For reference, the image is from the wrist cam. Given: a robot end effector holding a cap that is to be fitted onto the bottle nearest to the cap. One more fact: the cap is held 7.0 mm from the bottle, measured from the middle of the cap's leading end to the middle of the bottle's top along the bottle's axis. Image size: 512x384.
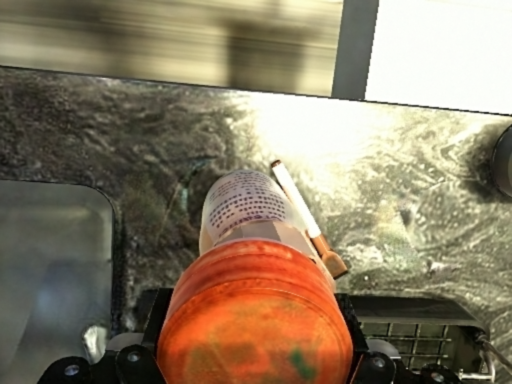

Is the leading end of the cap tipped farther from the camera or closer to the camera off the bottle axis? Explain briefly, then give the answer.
If it were straight, the cap would be seen about 30° from end-on
It's seen about 37° from end-on
Its back end leans 37 - 30 = 7° farther from the camera, so its leading end points closer to the camera
=> closer

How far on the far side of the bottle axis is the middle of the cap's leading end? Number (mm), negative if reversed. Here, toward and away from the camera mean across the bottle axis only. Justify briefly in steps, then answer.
Leading end at (252, 302), bottle at (271, 308)
Gap along the axis ≈ 7.0 mm
Pushed straight on, it lands at (250, 294)
Its miss has a component of 18.5 px closer to the camera
Scale that way ≈ 1.92 px/mm
Offset = 18.5 / 1.92 = 9.6 mm
=> -9.6

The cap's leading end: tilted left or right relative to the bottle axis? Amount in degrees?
right, 5°
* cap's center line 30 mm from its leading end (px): (254, 351)
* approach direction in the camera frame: [-0.10, -0.24, 0.97]
